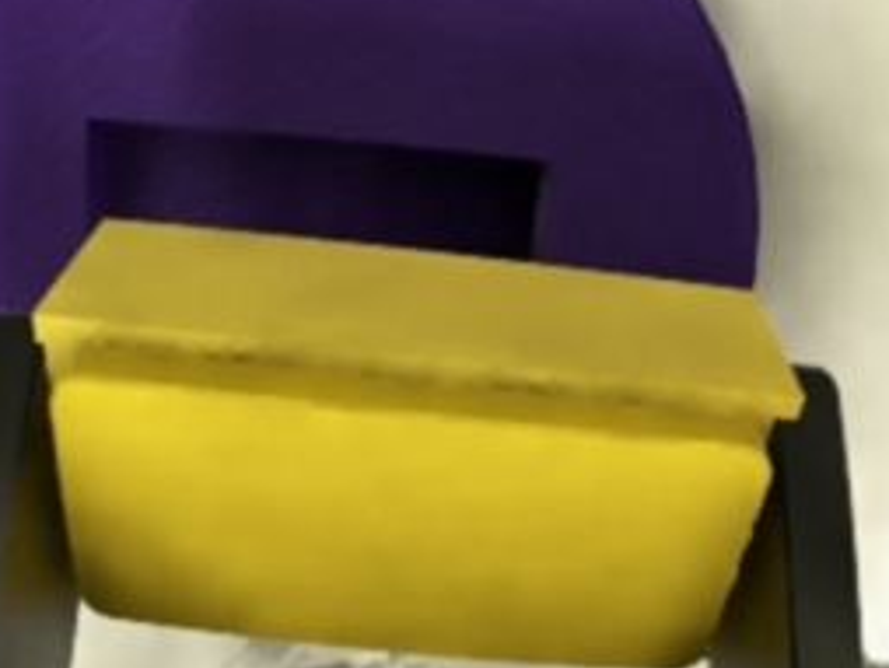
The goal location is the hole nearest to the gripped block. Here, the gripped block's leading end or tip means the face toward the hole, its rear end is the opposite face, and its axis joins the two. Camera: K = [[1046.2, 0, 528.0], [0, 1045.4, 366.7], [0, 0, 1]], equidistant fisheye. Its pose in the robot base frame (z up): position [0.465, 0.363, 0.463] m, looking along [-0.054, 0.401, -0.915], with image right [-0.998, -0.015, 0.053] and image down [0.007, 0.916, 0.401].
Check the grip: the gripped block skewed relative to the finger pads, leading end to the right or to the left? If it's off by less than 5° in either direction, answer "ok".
ok
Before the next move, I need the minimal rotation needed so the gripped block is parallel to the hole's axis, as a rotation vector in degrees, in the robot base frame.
[8, -1, 0]
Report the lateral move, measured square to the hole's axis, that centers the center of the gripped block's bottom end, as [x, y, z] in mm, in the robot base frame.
[17.9, -0.3, 0.0]
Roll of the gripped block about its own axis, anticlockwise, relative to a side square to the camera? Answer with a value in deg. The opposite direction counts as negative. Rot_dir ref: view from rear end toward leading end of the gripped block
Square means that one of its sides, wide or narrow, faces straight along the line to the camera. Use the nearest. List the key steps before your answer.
Across its leading end, its midline runs from (110, 359) to (716, 423)
Square to the camera, that would run from (110, 361) to (717, 421)
So it's rolled about 1° clockwise
Answer: -1
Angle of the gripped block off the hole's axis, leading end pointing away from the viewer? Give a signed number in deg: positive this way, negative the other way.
-7
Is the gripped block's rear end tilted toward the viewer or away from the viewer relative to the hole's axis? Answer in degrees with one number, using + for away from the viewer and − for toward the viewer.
+7
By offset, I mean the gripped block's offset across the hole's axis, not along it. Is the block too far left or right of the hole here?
right
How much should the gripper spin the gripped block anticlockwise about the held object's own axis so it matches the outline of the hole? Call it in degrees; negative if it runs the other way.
+1
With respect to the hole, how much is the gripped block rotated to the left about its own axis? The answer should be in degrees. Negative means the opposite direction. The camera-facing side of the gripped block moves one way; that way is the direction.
-1
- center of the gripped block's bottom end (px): (414, 392)
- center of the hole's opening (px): (305, 255)
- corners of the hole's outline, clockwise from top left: (86, 118), (553, 162), (520, 388), (87, 343)
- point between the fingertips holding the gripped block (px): (414, 327)
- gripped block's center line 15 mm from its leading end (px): (405, 482)
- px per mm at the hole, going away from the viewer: 6.6
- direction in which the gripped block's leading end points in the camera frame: [-0.04, -0.52, 0.85]
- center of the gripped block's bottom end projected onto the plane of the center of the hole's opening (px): (429, 255)
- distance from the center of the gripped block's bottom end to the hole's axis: 17.9 mm
